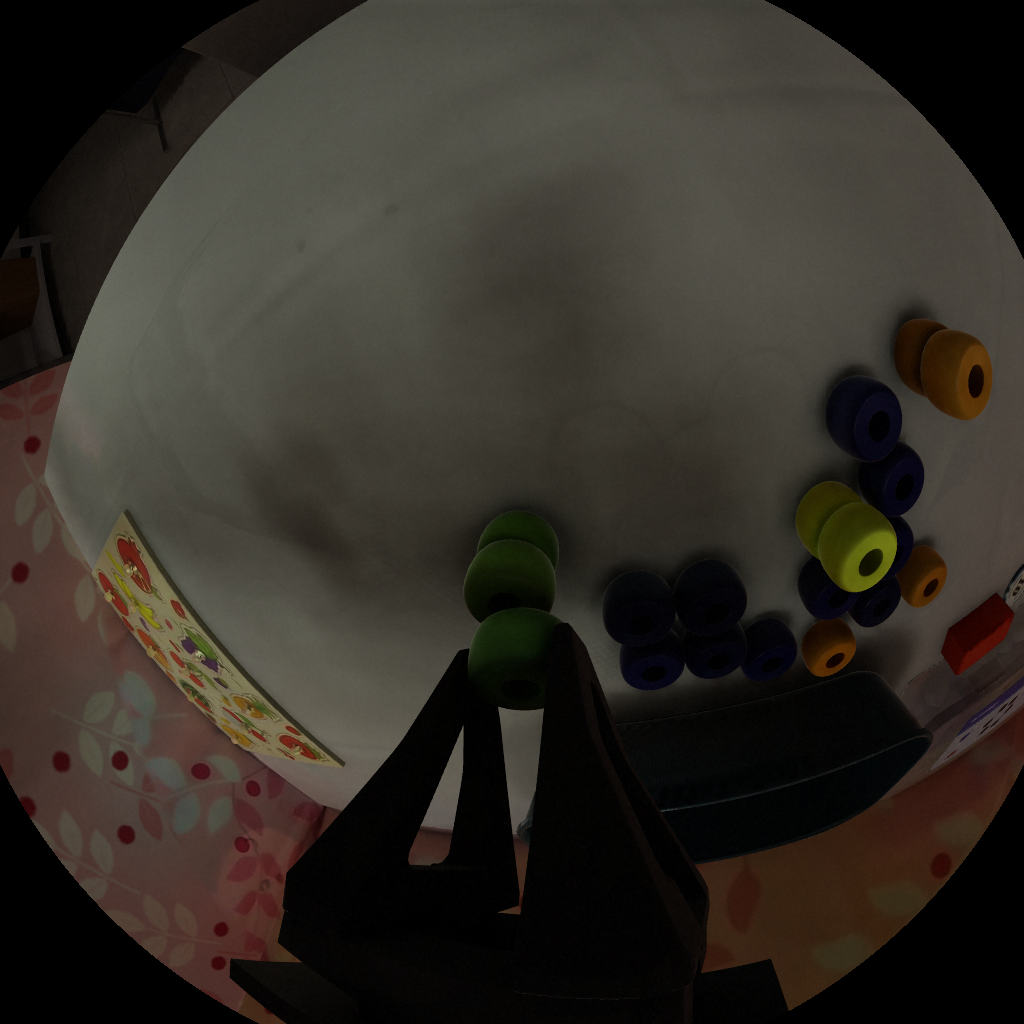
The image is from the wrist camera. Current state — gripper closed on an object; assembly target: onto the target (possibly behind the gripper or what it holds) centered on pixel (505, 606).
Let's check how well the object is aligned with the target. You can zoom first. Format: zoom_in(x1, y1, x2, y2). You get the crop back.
zoom_in(420, 550, 620, 750)
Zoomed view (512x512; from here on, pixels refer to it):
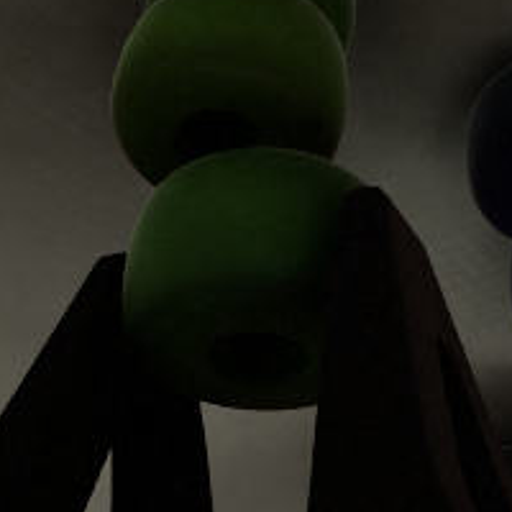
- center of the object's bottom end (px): (266, 216)
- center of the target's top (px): (218, 144)
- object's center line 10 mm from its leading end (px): (262, 290)
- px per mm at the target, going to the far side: 6.2
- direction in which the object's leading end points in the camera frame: [0.07, -0.56, 0.82]
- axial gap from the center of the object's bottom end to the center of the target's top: 8.6 mm
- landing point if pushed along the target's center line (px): (276, 163)
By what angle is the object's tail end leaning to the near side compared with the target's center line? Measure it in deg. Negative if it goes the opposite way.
-5
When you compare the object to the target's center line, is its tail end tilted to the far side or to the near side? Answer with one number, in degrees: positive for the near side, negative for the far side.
-5
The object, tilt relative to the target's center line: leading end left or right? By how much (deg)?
left, 6 deg
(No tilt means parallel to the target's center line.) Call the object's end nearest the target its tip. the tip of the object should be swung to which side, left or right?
right
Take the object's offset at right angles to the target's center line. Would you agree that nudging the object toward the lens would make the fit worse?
No
